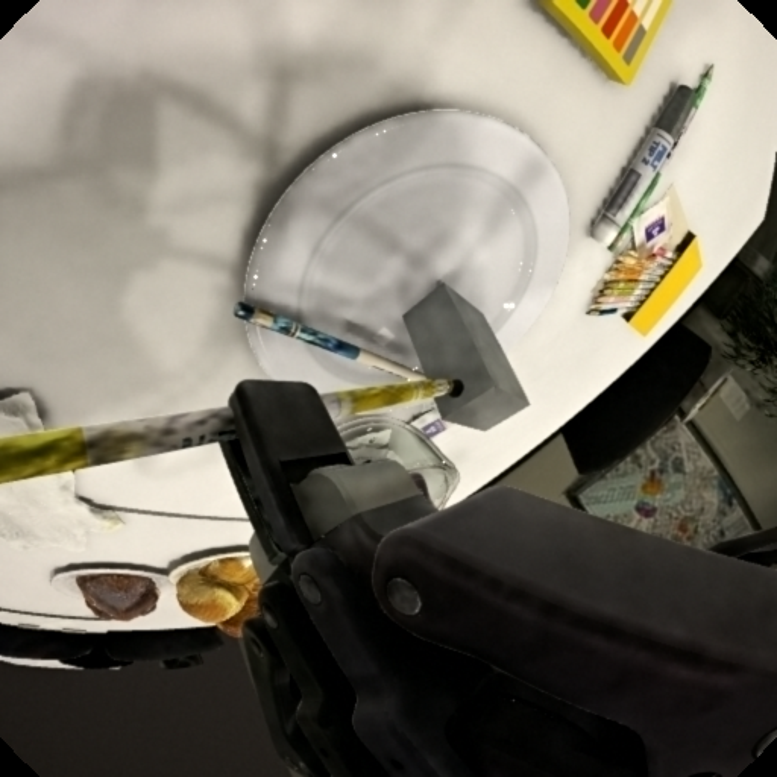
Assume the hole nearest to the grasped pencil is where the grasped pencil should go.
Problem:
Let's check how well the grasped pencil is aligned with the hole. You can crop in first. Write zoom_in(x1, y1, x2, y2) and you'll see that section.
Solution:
zoom_in(370, 300, 530, 460)
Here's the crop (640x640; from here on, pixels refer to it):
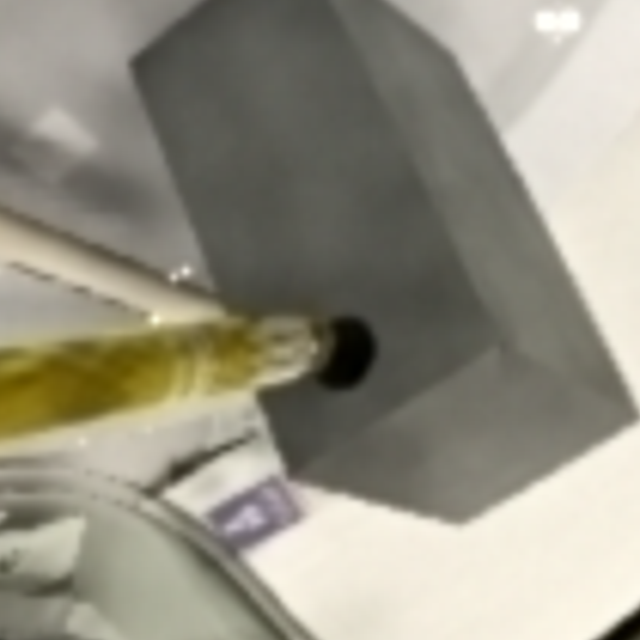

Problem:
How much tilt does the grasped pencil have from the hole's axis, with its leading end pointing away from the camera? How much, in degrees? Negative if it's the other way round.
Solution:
13

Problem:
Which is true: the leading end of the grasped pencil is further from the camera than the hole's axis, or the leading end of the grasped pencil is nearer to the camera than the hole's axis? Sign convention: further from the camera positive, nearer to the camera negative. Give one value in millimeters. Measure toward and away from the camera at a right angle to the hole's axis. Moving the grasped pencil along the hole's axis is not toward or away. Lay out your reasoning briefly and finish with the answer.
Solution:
Leading end at (308, 339), hole at (342, 353)
Gap along the axis ≈ 7.6 mm
Pushed straight in, it lands at (344, 354)
Its miss has a component of 2.2 px nearer to the camera
Scale that way ≈ 7.28 px/mm
Offset = 2.2 / 7.28 = 0.3 mm
Answer: -0.3

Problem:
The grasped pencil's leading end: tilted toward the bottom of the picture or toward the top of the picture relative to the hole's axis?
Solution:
Up

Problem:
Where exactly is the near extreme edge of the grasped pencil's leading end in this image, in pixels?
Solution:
(335, 349)

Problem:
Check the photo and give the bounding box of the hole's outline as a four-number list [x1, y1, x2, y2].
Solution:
[309, 315, 376, 391]

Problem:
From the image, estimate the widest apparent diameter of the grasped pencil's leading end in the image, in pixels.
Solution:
62 px

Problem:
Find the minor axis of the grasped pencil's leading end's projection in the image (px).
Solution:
56 px

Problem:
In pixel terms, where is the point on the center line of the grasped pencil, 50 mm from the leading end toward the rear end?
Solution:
(35, 388)

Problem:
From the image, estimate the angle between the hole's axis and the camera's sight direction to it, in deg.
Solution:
34 degrees

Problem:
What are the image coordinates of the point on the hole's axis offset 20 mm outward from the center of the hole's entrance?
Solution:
(241, 311)
